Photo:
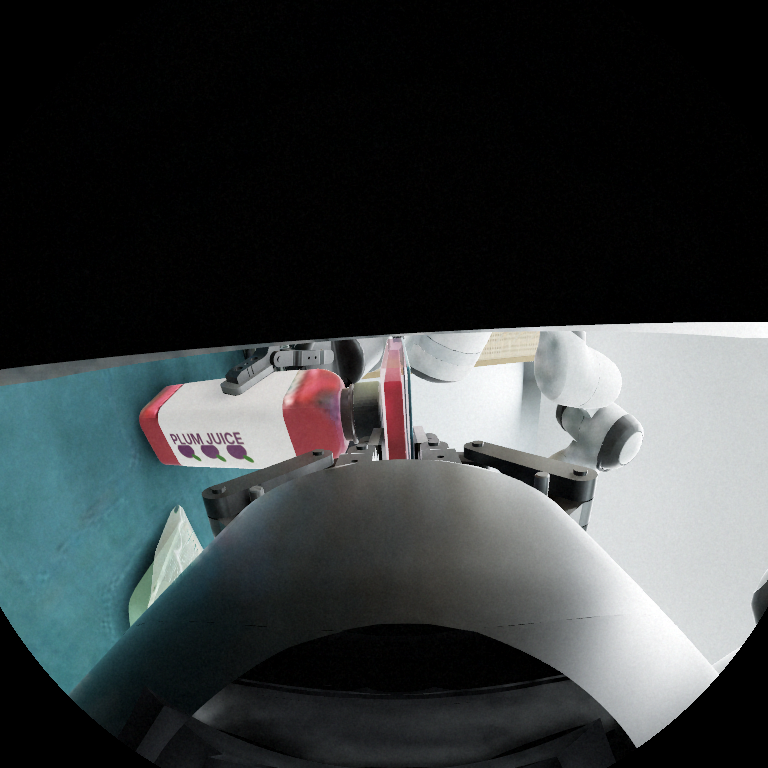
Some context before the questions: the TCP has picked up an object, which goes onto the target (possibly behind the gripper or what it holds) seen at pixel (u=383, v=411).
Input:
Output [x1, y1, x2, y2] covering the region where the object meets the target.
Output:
[250, 260, 550, 560]
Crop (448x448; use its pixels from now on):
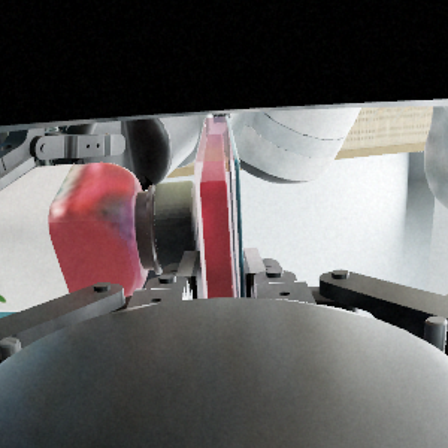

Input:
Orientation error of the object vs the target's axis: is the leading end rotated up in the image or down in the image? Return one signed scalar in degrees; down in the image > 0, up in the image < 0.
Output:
-1.3

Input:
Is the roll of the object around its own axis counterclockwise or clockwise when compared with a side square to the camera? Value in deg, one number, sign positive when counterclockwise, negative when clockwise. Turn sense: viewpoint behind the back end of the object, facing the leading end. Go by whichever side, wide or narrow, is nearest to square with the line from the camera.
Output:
19.7

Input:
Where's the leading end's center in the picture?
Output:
(207, 226)

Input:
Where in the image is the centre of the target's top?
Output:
(198, 226)

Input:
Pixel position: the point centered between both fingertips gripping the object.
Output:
(222, 280)

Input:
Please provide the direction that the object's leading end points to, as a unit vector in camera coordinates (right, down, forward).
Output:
[-1.00, 0.06, 0.05]

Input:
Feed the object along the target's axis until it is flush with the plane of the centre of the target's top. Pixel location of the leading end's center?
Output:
(198, 227)

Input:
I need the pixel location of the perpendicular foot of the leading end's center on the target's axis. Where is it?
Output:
(207, 225)

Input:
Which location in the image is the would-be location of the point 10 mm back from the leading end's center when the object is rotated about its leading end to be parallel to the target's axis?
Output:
(228, 224)
